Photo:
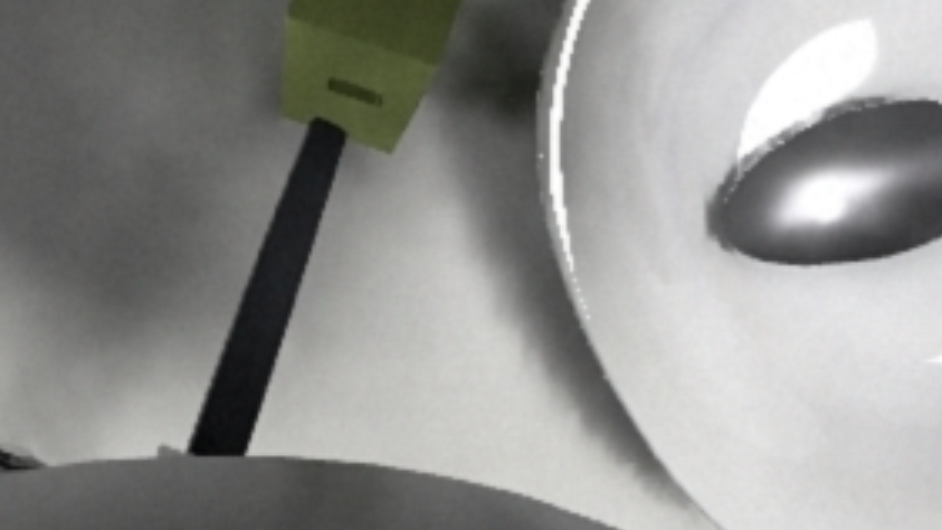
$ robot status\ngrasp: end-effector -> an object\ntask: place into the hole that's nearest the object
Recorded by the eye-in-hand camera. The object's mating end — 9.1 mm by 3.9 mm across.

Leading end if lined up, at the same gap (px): (339, 135)
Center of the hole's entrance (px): (355, 92)

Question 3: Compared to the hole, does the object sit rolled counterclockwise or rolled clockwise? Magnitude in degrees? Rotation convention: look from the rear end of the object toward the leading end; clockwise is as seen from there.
Unclear from this view: probably between 27° clockwise and 11° counterclockwise. A closer look or another angle would help.
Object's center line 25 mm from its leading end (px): (294, 226)

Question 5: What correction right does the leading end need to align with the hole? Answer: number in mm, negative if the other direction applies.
+3

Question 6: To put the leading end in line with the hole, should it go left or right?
Right
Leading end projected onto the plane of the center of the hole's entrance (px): (346, 78)

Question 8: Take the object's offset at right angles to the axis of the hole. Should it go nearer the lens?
No
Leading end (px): (330, 123)

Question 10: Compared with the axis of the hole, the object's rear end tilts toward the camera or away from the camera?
Toward

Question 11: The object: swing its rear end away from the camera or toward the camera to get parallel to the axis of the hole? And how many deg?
5° away
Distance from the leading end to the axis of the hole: 6 mm
